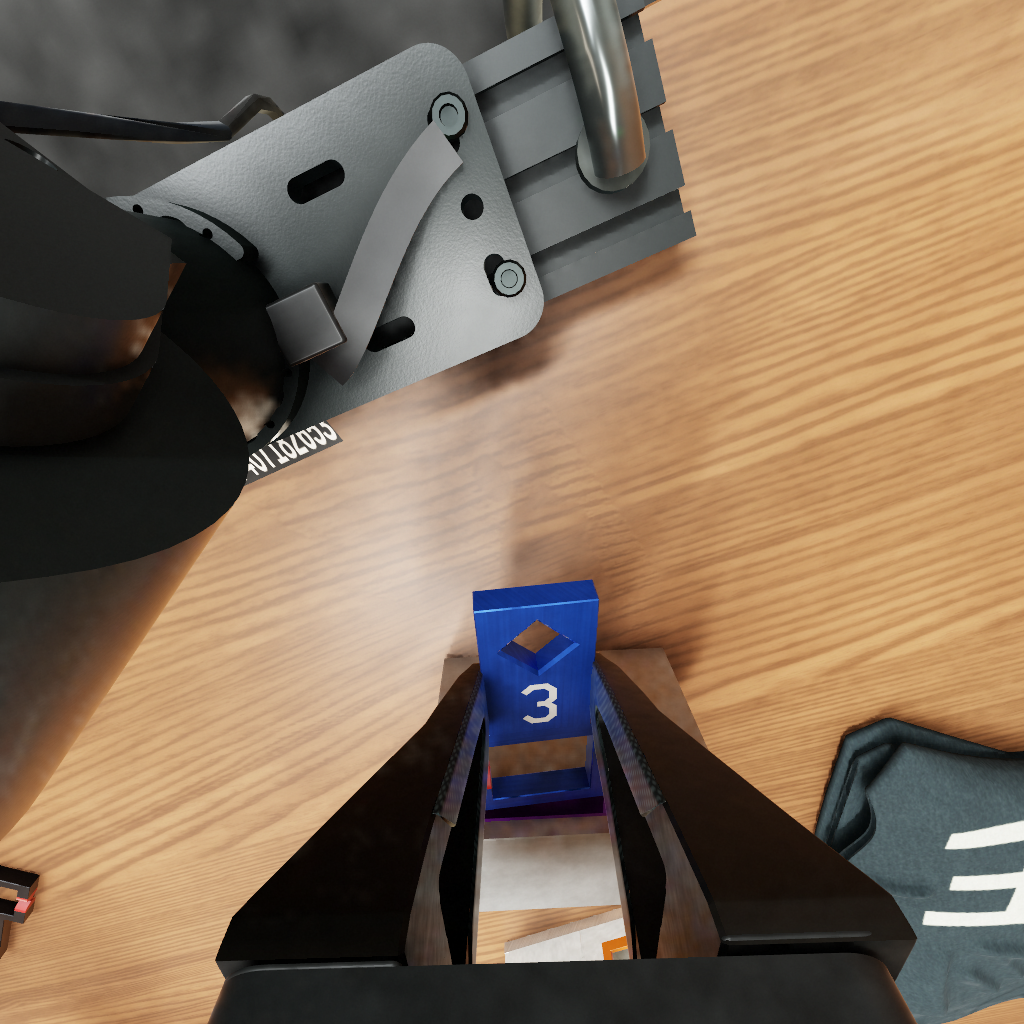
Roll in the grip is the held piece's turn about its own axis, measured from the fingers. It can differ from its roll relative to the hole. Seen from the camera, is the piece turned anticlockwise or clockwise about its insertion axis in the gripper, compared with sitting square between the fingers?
Anticlockwise

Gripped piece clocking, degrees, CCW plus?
+5°

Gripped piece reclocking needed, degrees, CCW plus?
-5°

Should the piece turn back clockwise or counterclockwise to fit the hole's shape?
clockwise

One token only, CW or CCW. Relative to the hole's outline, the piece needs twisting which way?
CW

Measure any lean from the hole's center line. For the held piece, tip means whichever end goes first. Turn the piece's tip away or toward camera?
toward
